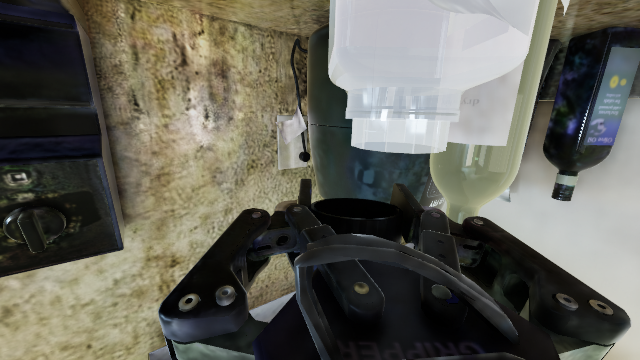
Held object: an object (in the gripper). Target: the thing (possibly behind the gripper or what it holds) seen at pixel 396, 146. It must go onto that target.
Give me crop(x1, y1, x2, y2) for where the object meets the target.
crop(220, 50, 510, 340)
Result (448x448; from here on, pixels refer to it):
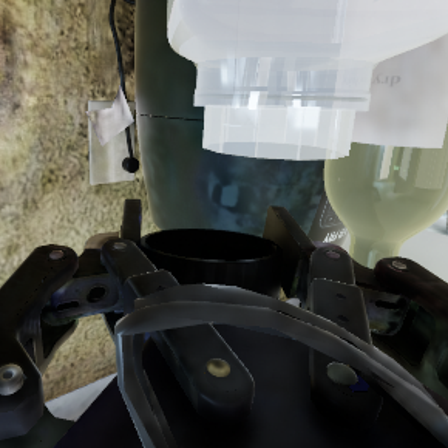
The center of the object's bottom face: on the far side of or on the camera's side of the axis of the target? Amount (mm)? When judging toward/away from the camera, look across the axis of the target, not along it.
Unclear from this view: probably between 13.0 mm to the camera's side and 4.0 mm to the far side. I'd look again from closer, or from another side.
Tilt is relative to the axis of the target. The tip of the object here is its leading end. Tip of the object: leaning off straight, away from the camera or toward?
Away
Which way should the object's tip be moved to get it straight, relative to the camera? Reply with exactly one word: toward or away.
toward
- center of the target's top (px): (271, 149)
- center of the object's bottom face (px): (209, 242)
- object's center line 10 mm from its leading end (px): (208, 267)
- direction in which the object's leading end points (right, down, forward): [0.03, -0.99, -0.13]
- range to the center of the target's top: 14.6 cm
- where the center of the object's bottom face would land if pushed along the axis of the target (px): (215, 146)
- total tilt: 8°
